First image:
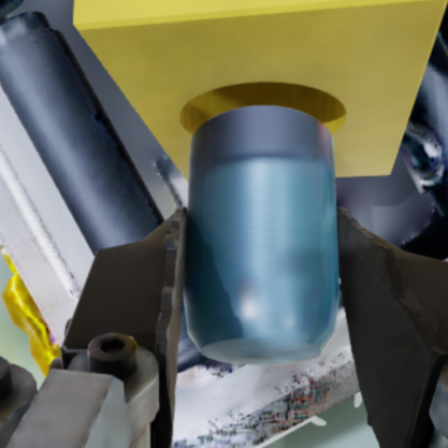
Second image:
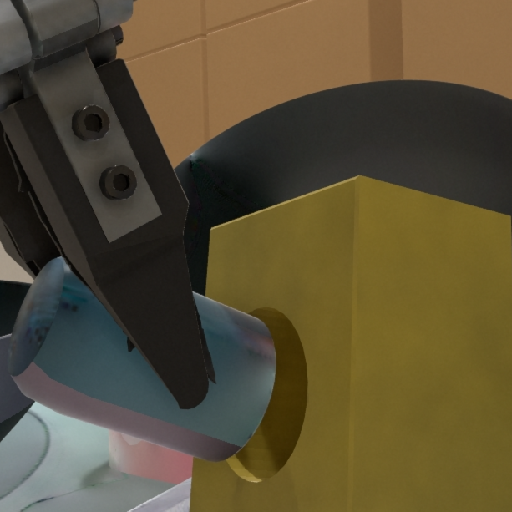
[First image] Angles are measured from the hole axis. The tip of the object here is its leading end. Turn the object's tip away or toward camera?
toward

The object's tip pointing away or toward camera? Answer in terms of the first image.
away

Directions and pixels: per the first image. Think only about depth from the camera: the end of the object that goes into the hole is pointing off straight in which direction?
Away from the camera
